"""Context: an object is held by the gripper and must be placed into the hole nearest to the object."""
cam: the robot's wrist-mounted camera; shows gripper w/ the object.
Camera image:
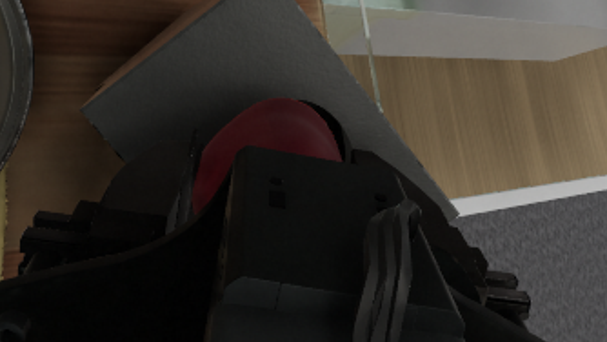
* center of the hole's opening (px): [285, 179]
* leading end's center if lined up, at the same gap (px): [285, 181]
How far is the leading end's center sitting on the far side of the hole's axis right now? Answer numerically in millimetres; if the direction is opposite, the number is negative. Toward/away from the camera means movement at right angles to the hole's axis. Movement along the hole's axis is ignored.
-2.9
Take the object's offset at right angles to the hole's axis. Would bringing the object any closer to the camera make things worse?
Yes
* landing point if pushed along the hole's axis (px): [271, 171]
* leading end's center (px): [272, 173]
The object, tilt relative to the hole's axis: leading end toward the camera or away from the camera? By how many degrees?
1 degree away
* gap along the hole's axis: 2.2 mm
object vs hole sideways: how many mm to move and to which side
3.4 mm, right
